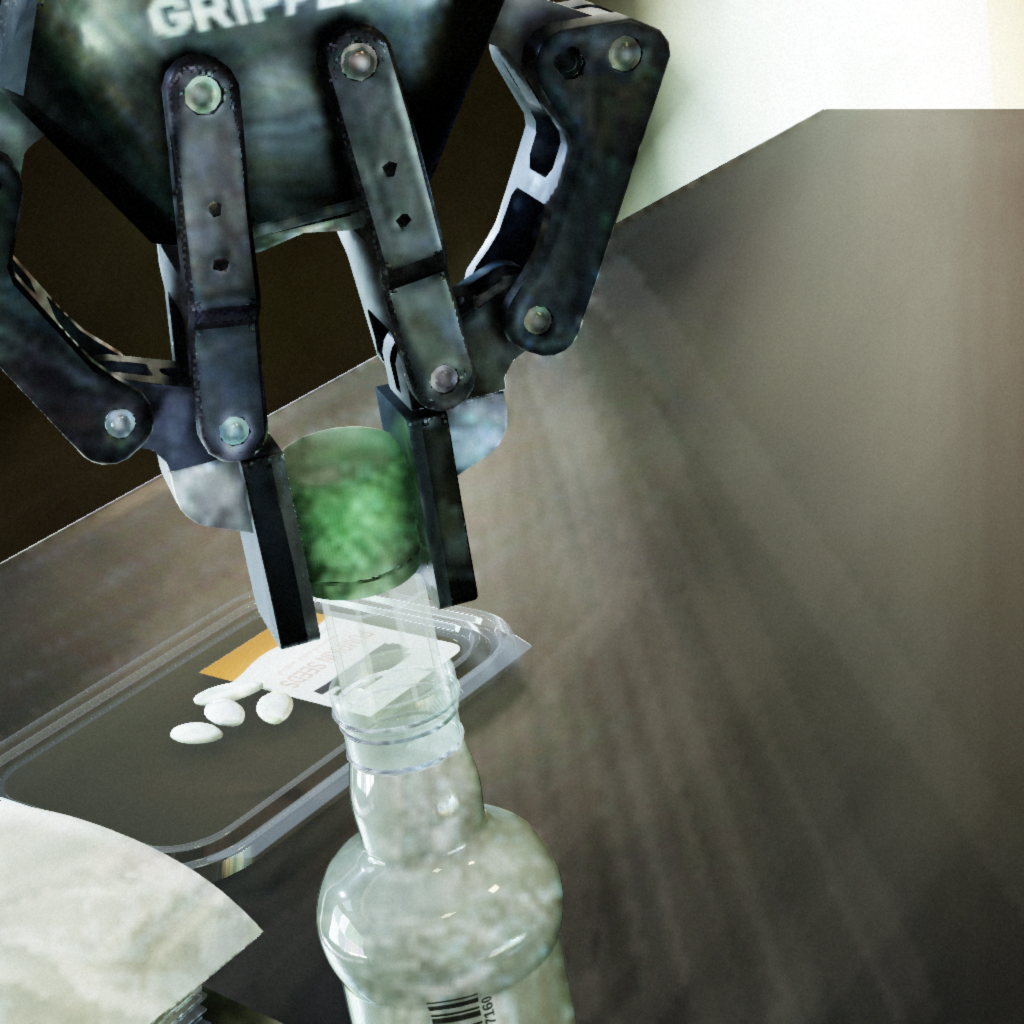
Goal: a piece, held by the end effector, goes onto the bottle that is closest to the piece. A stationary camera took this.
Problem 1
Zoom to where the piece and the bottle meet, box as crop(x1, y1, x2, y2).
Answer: crop(200, 420, 460, 680)
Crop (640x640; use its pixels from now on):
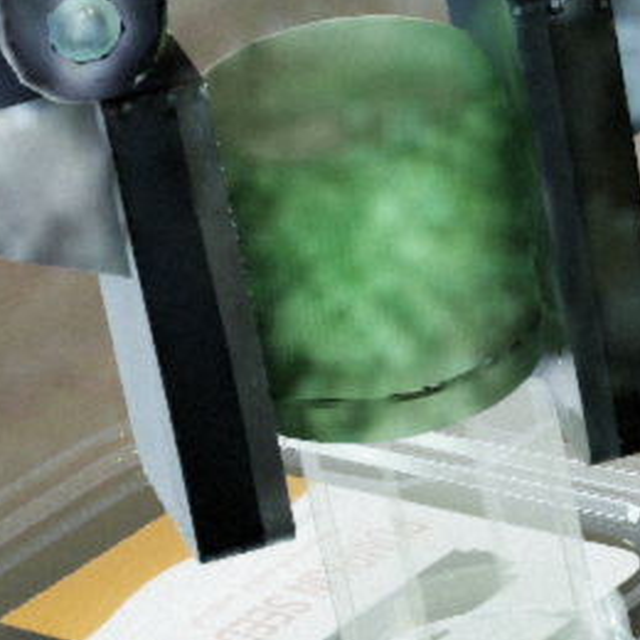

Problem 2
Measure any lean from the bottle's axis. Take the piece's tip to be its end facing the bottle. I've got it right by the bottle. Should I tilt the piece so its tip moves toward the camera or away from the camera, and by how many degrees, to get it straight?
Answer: Tip toward the camera, 8°

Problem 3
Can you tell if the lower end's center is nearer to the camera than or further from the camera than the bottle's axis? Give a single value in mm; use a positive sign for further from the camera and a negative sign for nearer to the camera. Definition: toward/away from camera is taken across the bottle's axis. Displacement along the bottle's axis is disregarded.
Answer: +4.3

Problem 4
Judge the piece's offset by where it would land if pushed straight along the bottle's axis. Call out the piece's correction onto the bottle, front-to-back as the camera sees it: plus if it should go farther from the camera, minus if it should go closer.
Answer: -4.3 mm

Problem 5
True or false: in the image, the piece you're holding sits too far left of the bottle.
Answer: True

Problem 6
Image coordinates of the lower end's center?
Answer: (383, 355)

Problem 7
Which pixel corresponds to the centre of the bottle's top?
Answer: (426, 427)

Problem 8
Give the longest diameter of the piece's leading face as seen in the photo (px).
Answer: 332 px

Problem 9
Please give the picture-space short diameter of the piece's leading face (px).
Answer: 170 px

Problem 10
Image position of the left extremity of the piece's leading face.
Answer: (219, 384)

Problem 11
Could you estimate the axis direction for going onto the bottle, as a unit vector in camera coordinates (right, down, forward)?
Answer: [0.17, 0.91, 0.39]

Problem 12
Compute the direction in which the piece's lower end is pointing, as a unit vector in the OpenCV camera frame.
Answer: [0.10, 0.86, 0.50]

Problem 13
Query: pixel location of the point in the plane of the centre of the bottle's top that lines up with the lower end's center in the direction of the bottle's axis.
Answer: (395, 410)

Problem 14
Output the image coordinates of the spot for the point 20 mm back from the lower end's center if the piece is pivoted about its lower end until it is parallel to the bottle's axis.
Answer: (330, 111)

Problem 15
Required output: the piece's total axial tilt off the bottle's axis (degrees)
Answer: 8°
